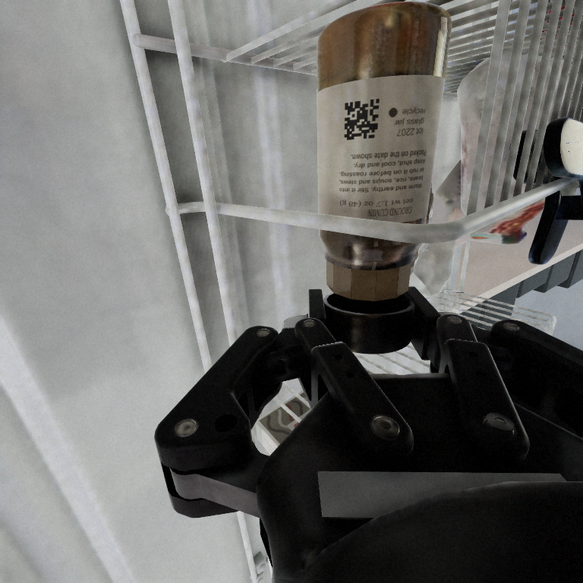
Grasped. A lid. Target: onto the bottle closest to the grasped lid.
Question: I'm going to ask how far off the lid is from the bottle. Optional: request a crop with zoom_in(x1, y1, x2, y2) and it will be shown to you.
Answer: zoom_in(280, 220, 450, 390)
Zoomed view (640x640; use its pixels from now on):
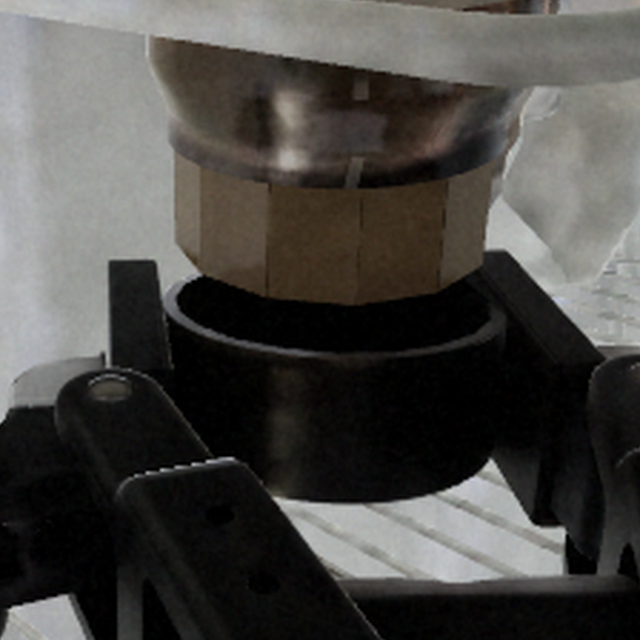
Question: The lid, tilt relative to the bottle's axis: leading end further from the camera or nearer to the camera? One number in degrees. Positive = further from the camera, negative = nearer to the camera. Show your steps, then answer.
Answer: Leading end at (328, 300)
10 mm back along its center line: (325, 371)
If it were straight, that would be at (325, 367)
The difference has a component of 5.4 px nearer to the camera
At about 3.63 px/mm, that's 5.4 / 3.63 = 1.5 mm
Its tail end leans asin(1.5 / 10) = 9° that way, so its leading end points further from the camera
So: 9
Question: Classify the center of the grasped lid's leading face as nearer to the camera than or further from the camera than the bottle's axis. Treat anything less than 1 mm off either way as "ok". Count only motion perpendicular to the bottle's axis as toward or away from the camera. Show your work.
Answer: Leading end at (328, 300), bottle at (326, 238)
Gap along the axis ≈ 8.8 mm
Pushed straight on, it lands at (331, 239)
Its miss has a component of 0.1 px nearer to the camera
Scale that way ≈ 3.02 px/mm
Offset = 0.1 / 3.02 = 0.0 mm
So: ok
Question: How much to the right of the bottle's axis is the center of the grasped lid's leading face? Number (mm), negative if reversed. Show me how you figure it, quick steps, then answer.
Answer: Leading end at (328, 300), bottle at (326, 238)
Gap along the axis ≈ 8.8 mm
Pushed straight on, it lands at (331, 239)
Its miss has a component of 4.4 px to the right
Scale that way ≈ 7.99 px/mm
Offset = 4.4 / 7.99 = 0.6 mm
So: 0.6
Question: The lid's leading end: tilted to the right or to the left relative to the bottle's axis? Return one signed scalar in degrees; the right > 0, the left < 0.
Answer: 0
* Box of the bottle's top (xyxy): [178, 187, 483, 304]
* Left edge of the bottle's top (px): (177, 233)
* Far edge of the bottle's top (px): (329, 186)
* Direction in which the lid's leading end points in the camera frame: [-0.03, -0.96, -0.27]
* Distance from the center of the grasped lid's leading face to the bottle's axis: 0.5 mm
